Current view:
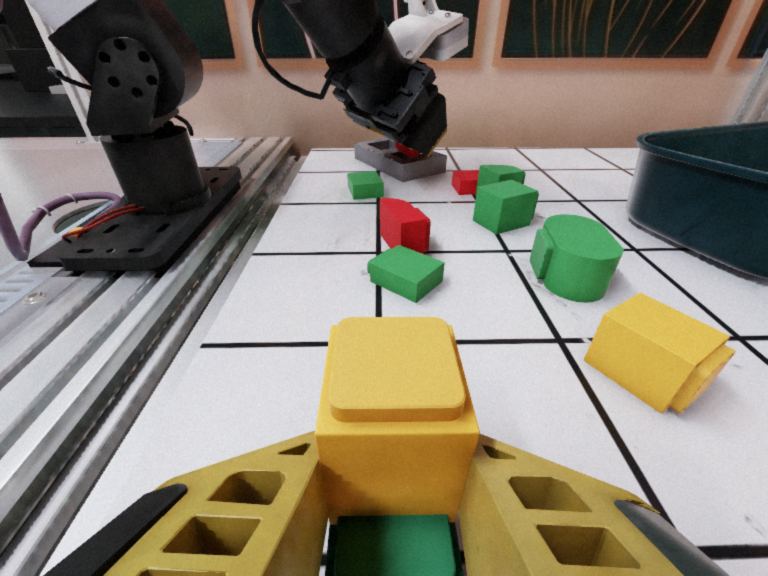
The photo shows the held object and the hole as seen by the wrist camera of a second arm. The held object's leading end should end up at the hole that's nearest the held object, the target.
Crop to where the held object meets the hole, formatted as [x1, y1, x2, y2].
[360, 100, 460, 200]
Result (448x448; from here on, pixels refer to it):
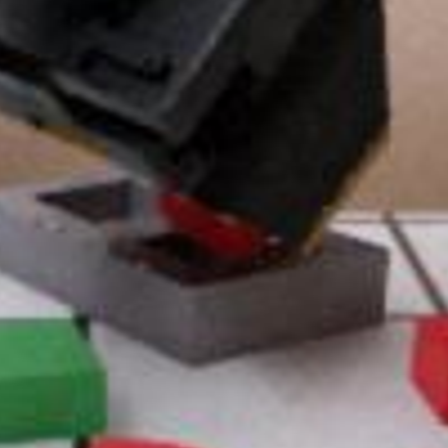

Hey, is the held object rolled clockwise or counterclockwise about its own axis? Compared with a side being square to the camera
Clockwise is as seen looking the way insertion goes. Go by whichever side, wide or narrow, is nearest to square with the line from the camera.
Counterclockwise

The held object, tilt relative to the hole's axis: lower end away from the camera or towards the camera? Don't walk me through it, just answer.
Away

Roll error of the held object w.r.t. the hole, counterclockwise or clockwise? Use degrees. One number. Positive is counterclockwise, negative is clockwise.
-1

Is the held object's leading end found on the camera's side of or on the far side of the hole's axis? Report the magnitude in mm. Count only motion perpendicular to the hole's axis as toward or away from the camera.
Can't tell exactly from this view: somewhere between 15 mm to the camera's side and 3 mm to the far side. A closer look or another angle would help.

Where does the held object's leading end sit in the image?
[242, 216]

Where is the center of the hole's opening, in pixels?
[227, 245]

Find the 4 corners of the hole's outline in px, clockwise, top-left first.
[132, 239], [242, 219], [325, 250], [211, 273]

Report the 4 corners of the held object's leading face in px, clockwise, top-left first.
[158, 213], [255, 172], [327, 219], [227, 263]

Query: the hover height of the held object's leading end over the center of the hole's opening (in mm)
8 mm

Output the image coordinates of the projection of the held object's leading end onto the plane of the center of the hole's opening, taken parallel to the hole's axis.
[240, 247]
